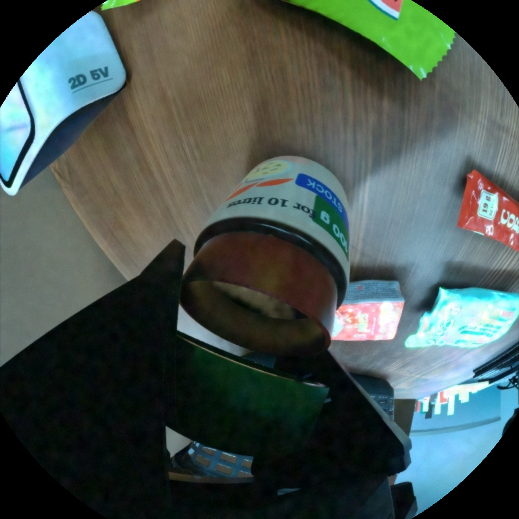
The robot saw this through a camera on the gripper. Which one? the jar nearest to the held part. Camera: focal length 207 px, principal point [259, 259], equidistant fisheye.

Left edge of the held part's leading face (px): [155, 319]
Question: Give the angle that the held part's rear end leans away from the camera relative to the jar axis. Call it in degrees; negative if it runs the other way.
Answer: +13
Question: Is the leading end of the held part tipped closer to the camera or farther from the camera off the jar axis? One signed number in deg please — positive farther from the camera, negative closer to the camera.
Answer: -13
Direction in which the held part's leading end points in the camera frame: [0.34, -0.83, 0.43]
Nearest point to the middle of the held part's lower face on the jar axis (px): [237, 356]
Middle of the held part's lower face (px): [236, 357]
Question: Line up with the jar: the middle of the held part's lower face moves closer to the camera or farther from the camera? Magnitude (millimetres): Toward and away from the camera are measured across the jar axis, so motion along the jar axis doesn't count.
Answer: 2.9 mm closer
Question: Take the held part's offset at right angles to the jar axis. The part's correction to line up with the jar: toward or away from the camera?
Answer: Toward
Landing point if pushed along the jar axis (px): [246, 330]
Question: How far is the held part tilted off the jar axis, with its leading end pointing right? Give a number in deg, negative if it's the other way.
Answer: 0
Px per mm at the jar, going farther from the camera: 0.9
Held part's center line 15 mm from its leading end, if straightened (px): [220, 395]
